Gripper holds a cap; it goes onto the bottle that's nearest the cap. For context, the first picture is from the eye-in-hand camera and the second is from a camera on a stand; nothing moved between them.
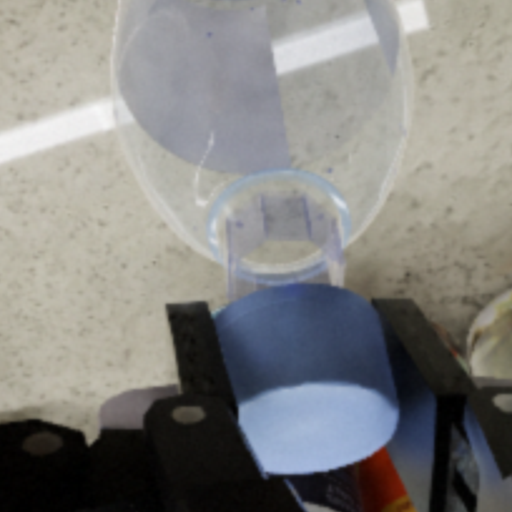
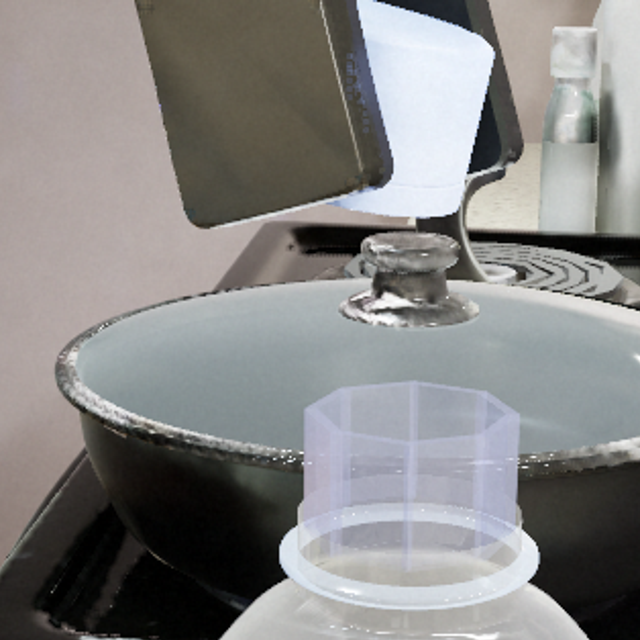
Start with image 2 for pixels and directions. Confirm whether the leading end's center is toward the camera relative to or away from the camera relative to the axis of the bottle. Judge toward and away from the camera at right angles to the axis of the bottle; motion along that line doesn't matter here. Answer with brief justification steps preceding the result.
Image 2: leading end at (329, 175), bottle at (412, 411)
Image 1: leading end at (291, 336), bottle at (285, 281)
Let g be the gap along the axis, d the offset away from image 2's camera, and s the offset to the right in image 2
s ≈ -9.8 mm
In image 2 it looks 26.3 mm out along the axis: 0.95 g + 0.3 d + 0.01 s = 26.3
In image 1 it looks -0.1 mm across the axis (right is positive): 0.96 d + 0.27 s = -0.1
Solving: g = 26.9 mm, d = 2.7 mm
Final answer: Away

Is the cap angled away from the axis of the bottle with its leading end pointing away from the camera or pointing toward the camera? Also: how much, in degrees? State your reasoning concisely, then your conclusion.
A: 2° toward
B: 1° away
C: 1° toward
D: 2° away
If it were straight, the cap would be seen about 80° from end-on
It's seen about 78° from end-on
Its rear end leans 80 - 78 = 2° toward the camera, so its leading end points away from the camera
Final answer: D

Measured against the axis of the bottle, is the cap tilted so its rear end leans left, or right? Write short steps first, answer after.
Leading end at (329, 175)
10 mm back along its center line: (349, 89)
If it were straight, that would be at (329, 86)
The difference has a component of 19.5 px right
At about 9.01 px/mm, that's 19.5 / 9.01 = 2.2 mm
Its rear end leans asin(2.2 / 10) = 13° that way, so its leading end points left
Final answer: Right
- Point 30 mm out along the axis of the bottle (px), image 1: (299, 391)
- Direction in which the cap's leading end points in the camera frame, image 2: [-0.24, 0.93, 0.30]
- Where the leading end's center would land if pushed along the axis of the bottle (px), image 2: (327, 403)
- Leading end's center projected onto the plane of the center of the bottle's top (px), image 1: (279, 241)

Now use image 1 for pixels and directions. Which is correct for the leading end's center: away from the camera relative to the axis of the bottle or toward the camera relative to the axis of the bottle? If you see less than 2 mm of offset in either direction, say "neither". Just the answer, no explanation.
Toward

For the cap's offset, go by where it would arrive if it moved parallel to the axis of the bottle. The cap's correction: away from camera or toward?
Away from the camera.

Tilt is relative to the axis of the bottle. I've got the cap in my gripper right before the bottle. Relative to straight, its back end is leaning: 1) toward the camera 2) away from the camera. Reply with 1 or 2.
2

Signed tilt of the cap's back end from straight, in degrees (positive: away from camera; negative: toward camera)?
+13°
